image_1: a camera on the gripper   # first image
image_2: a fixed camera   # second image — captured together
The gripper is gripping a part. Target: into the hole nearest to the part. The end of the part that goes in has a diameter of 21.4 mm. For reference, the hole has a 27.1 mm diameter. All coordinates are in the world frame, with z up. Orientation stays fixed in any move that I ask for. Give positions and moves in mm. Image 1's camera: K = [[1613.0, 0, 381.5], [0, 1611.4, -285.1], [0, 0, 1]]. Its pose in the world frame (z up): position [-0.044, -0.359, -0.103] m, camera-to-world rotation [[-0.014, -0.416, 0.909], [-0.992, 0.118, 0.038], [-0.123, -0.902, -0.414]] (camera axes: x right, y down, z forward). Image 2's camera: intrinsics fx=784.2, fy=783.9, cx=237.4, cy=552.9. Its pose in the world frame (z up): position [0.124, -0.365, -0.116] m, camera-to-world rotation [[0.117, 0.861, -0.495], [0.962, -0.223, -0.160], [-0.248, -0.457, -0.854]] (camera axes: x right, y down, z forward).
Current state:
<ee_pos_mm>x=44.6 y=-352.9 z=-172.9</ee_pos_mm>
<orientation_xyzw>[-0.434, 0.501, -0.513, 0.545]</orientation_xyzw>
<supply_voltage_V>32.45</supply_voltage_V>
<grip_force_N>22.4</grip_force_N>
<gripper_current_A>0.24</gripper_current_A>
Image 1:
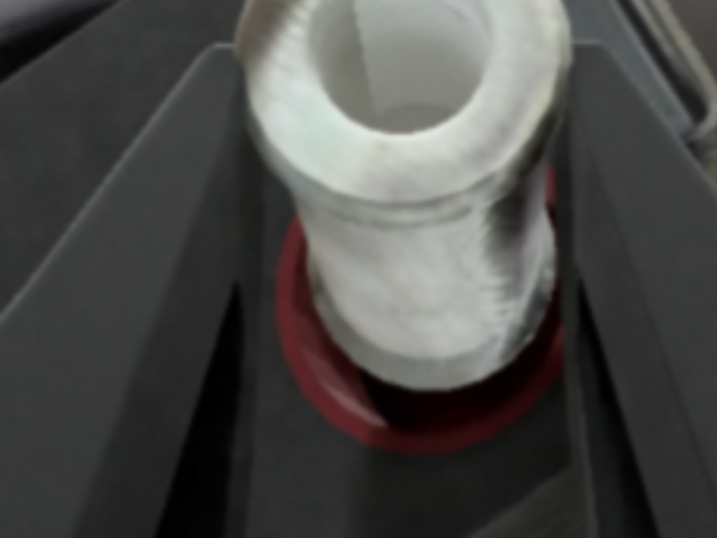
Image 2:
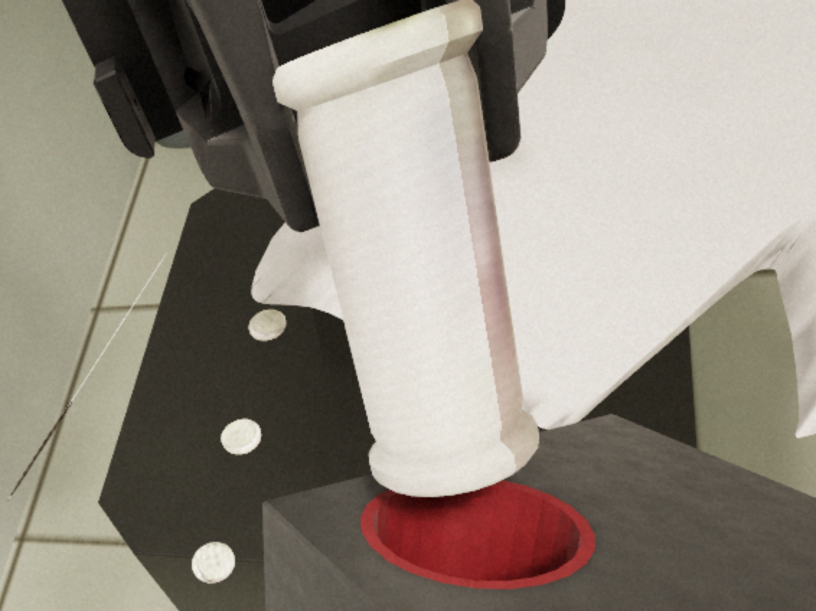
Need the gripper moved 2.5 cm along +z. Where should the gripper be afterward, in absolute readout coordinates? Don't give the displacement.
x=44.6 y=-352.9 z=-147.9
